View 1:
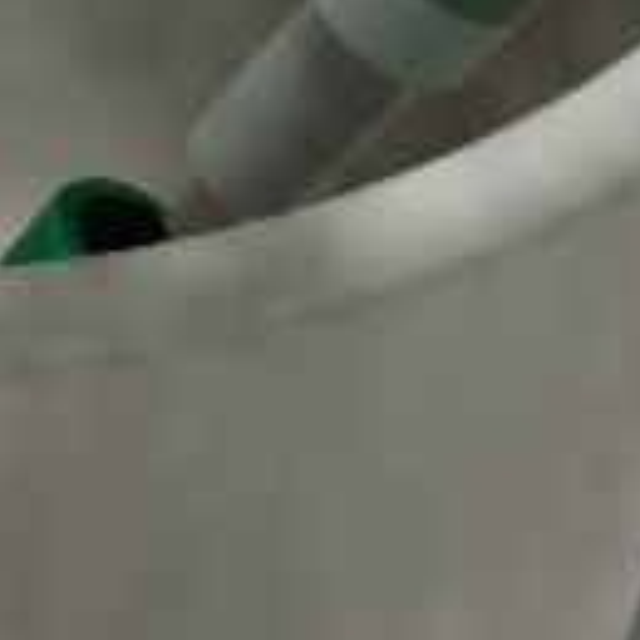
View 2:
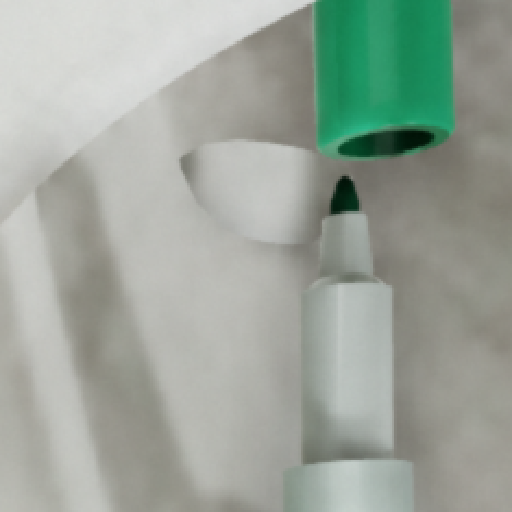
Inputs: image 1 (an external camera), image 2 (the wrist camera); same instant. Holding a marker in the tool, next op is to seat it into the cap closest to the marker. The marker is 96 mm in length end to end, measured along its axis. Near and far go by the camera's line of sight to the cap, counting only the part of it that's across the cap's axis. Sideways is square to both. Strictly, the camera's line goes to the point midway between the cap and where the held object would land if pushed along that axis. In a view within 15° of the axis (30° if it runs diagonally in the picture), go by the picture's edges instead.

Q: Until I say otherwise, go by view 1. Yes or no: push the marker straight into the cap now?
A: No. Shift the marker 0.2 cm left and 0.3 cm farther from the camera. Then slide it straight in.
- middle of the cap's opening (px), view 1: [132, 245]
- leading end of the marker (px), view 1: [159, 264]
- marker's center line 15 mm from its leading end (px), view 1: [316, 92]
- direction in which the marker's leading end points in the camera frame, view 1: [-0.45, 0.62, 0.64]
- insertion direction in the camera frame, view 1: [-0.46, 0.63, 0.62]
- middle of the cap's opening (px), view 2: [385, 143]
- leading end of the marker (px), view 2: [344, 176]
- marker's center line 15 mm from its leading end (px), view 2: [346, 380]
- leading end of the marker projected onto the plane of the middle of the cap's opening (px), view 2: [343, 147]
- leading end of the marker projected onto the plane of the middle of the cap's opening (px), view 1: [138, 287]
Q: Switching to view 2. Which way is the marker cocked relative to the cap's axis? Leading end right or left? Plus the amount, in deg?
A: 1 degree right
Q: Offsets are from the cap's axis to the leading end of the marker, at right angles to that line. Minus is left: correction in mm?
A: 3 mm
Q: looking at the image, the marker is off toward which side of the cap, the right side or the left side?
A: the left side
